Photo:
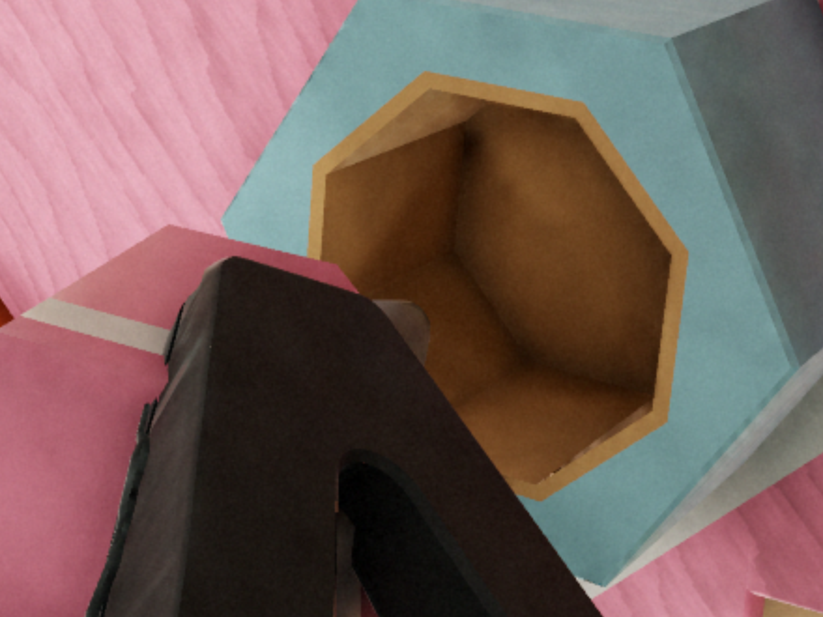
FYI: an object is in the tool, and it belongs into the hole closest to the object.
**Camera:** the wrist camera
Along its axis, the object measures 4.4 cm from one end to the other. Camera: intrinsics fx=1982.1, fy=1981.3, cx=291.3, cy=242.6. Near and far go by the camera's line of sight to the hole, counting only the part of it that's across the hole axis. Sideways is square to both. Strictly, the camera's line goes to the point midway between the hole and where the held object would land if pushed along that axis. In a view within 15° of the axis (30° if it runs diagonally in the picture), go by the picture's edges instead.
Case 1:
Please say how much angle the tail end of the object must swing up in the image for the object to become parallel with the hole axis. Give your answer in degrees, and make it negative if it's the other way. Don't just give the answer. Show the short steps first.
Leading end at (409, 323)
30 mm back along its center line: (203, 493)
If it were straight, that would be at (188, 440)
The difference has a component of 53.3 px down in the image
At about 14.85 px/mm, that's 53.3 / 14.85 = 3.6 mm
Its tail end leans asin(3.6 / 30) = 7° that way, so its leading end points up in the image
Answer: 7
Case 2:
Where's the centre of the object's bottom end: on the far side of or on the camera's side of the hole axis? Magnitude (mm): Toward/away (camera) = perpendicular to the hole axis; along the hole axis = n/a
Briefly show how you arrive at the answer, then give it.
Leading end at (409, 323), hole at (483, 288)
Gap along the axis ≈ 14.7 mm
Pushed straight in, it lands at (494, 278)
Its miss has a component of 14.7 px towards the camera
Scale that way ≈ 9.97 px/mm
Offset = 14.7 / 9.97 = 1.5 mm
Answer: 1.5 mm to the camera's side
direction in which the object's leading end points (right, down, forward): [0.51, -0.35, 0.78]
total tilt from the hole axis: 7°
